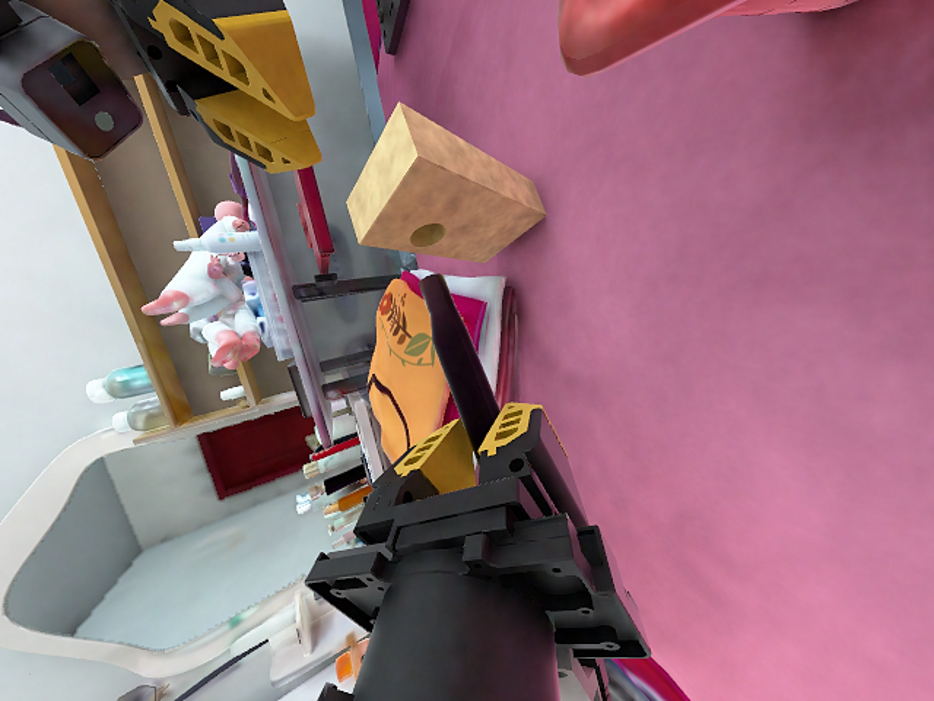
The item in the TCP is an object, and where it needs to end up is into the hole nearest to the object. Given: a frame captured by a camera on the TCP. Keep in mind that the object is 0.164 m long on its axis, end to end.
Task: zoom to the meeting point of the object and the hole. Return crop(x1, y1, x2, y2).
crop(330, 190, 550, 410)
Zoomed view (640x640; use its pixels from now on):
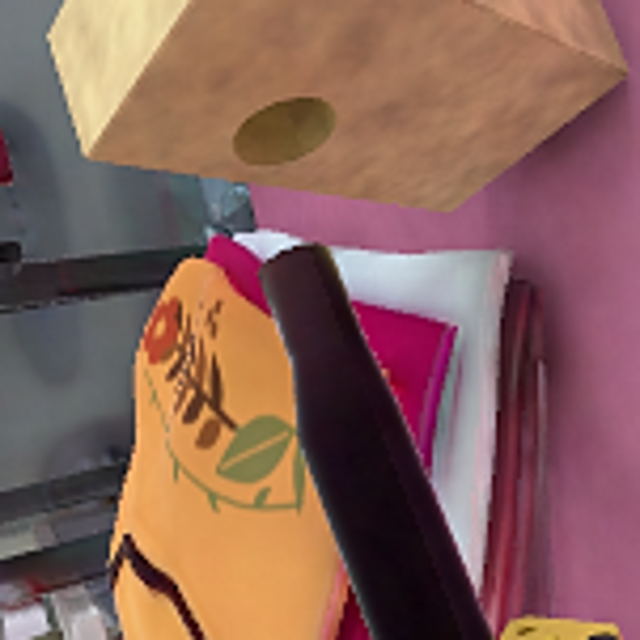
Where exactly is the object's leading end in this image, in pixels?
[293, 260]
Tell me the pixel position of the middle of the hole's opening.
[285, 133]
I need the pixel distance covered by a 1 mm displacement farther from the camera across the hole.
2.6
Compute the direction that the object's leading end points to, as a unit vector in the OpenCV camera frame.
[-0.34, -0.93, 0.13]
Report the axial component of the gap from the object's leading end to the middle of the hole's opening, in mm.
25.3 mm
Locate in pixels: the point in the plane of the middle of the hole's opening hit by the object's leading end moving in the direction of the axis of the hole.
[259, 160]
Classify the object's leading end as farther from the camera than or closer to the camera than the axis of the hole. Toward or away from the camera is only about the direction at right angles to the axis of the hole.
Farther
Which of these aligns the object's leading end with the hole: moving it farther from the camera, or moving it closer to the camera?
Closer
